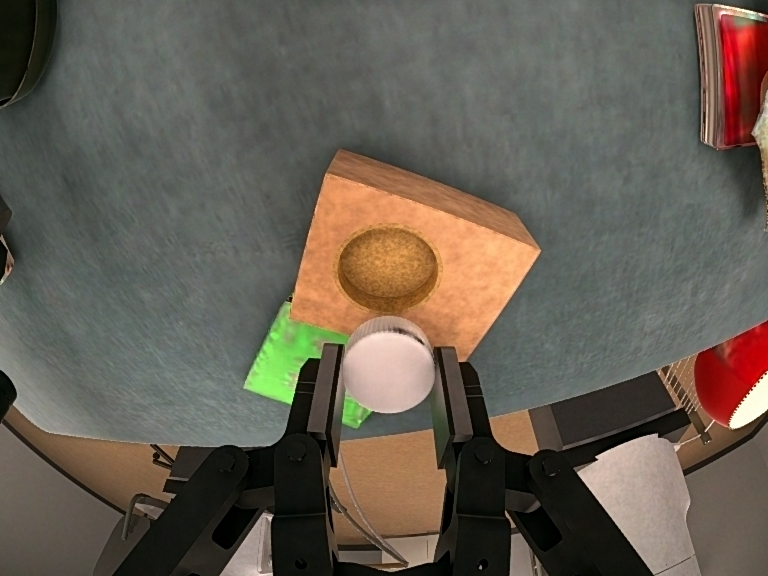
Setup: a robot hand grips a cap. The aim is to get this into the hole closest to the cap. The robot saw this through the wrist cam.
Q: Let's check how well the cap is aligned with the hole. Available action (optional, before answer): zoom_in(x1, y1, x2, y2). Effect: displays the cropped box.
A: zoom_in(270, 150, 550, 430)
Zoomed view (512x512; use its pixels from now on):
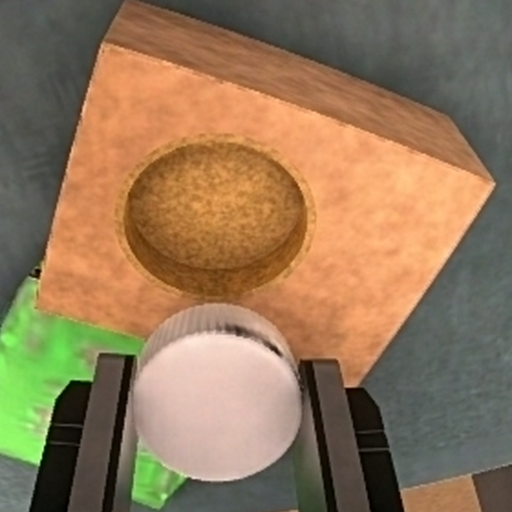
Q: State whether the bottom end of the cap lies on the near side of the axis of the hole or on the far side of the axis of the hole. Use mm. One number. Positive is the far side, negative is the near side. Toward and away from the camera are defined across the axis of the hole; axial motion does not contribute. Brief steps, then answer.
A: Leading end at (216, 374), hole at (215, 224)
Gap along the axis ≈ 19.2 mm
Pushed straight in, it lands at (216, 311)
Its miss has a component of 86.8 px to the far side
Scale that way ≈ 3.7 px/mm
Offset = 86.8 / 3.7 = 23.5 mm
So: 23.5
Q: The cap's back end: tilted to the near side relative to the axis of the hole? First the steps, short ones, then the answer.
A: Leading end at (216, 374)
10 mm back along its center line: (217, 397)
If it were straight, that would be at (216, 412)
The difference has a component of 12.0 px to the near side
At about 3.36 px/mm, that's 12.0 / 3.36 = 3.6 mm
Its back end leans asin(3.6 / 10) = 21° that way, so its leading end points to the far side
So: yes
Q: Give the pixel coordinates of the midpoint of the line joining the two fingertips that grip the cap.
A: (217, 412)
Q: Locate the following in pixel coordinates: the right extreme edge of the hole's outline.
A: (307, 225)
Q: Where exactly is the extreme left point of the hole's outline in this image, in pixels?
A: (123, 224)
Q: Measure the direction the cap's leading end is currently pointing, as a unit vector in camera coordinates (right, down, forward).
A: [0.00, -0.26, 0.96]
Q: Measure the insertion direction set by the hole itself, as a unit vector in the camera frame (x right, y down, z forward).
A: [0.01, -0.59, 0.81]
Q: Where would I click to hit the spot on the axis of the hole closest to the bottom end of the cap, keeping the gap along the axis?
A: (214, 284)
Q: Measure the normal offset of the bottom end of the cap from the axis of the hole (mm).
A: 23.5 mm
